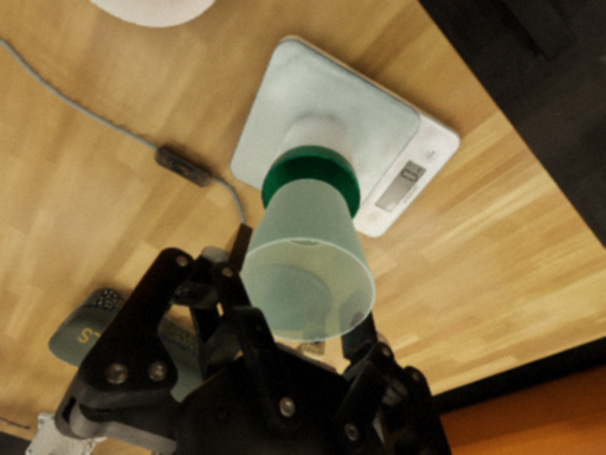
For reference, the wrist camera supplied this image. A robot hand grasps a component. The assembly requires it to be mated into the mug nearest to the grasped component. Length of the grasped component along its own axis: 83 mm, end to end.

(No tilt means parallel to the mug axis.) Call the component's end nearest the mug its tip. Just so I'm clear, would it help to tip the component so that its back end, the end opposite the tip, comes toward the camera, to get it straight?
No
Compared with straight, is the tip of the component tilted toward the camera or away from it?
The tip is tilted 3° away from the camera.
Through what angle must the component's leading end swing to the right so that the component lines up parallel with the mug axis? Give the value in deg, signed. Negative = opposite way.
1
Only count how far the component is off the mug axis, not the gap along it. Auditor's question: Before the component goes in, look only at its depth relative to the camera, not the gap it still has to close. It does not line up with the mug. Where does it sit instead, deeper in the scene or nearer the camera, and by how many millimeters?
Deeper in the scene, 7 mm
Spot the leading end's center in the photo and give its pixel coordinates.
[308, 214]
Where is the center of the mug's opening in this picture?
[310, 200]
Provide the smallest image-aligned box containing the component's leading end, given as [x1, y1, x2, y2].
[269, 177, 347, 245]
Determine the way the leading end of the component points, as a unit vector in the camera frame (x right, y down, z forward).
[0.06, -0.56, 0.83]
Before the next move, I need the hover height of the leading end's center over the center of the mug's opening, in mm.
9
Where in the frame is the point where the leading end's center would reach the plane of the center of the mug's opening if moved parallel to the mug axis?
[309, 207]
